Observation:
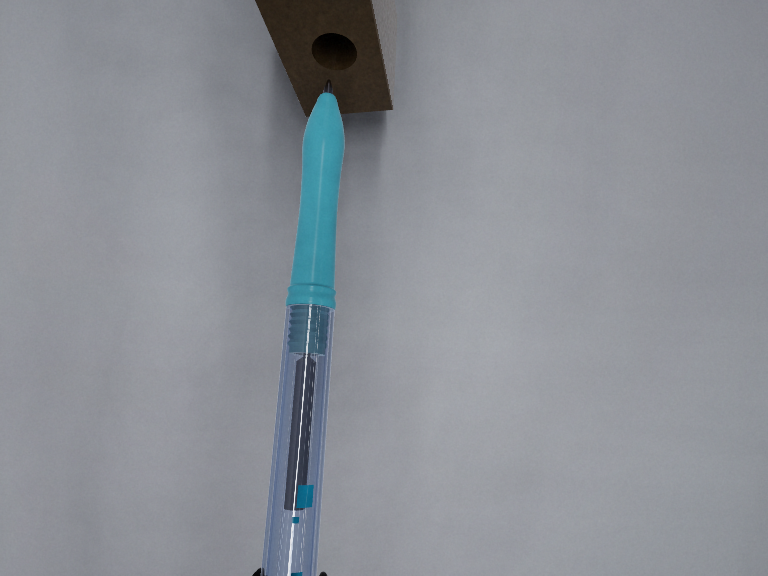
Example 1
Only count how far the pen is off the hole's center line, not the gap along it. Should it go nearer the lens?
No
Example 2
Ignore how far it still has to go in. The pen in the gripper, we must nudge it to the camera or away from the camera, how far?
Away from the camera, 2.1 mm.
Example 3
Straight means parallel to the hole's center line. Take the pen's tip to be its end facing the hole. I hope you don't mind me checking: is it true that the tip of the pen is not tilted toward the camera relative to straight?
No
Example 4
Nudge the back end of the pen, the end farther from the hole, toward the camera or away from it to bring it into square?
Toward the camera
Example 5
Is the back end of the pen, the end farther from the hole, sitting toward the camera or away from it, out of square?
Away from it
